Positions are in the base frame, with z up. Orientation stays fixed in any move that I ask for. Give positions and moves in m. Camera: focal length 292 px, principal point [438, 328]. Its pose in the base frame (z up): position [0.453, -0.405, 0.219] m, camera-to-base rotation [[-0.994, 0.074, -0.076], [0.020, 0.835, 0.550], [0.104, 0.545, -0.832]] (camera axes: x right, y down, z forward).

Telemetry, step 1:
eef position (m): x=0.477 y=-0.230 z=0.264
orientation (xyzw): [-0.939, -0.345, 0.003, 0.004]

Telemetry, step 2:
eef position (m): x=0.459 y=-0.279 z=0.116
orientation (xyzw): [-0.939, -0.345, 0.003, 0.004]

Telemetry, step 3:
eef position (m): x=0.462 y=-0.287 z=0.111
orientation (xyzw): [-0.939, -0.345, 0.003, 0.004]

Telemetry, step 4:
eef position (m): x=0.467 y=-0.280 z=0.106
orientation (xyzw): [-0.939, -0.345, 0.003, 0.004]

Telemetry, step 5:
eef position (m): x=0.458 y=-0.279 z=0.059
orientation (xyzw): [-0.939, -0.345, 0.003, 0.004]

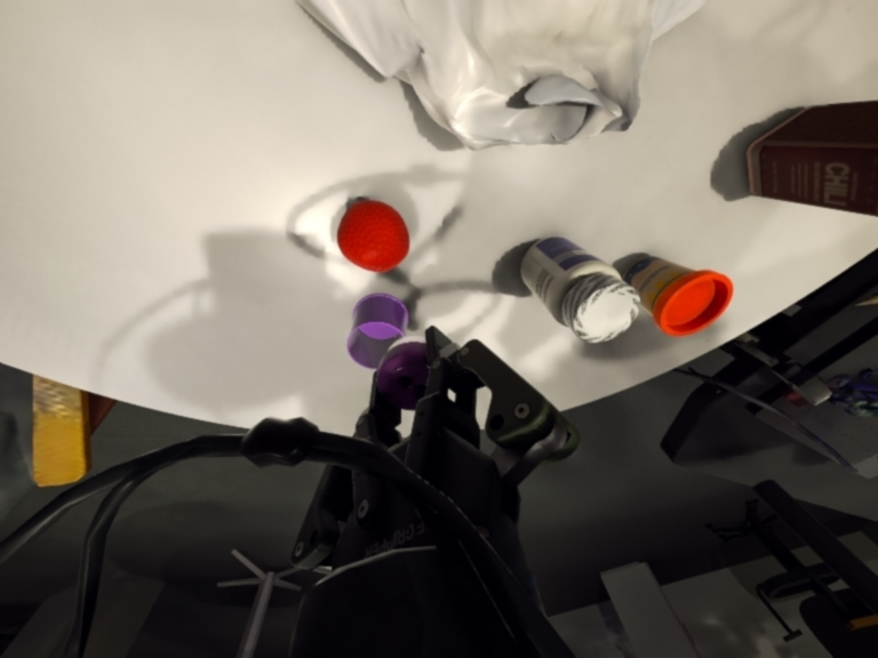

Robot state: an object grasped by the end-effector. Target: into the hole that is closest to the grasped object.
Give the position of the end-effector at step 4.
x=0.467 y=-0.280 z=0.106
